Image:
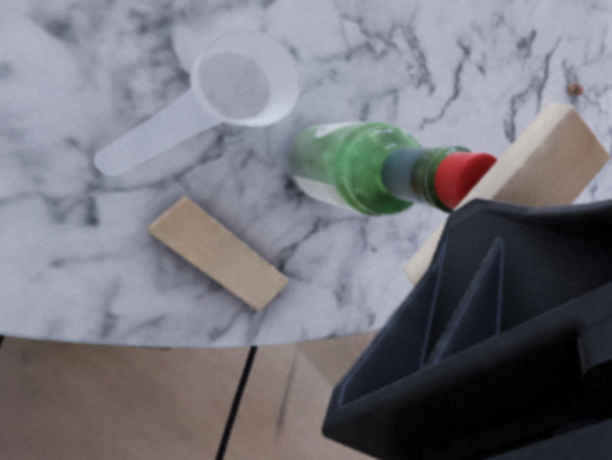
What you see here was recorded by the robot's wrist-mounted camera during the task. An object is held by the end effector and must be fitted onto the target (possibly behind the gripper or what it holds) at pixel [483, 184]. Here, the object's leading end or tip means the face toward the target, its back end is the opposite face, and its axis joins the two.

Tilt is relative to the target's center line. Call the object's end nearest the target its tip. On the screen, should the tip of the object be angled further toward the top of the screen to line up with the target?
No
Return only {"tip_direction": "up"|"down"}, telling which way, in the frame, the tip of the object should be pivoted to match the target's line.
{"tip_direction": "down"}
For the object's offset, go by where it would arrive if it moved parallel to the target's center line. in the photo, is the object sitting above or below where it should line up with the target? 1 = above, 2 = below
2
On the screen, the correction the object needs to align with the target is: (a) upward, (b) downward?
(a) upward
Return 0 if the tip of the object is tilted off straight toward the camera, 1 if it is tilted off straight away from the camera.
1
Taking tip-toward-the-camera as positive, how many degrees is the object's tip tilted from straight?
-11 degrees
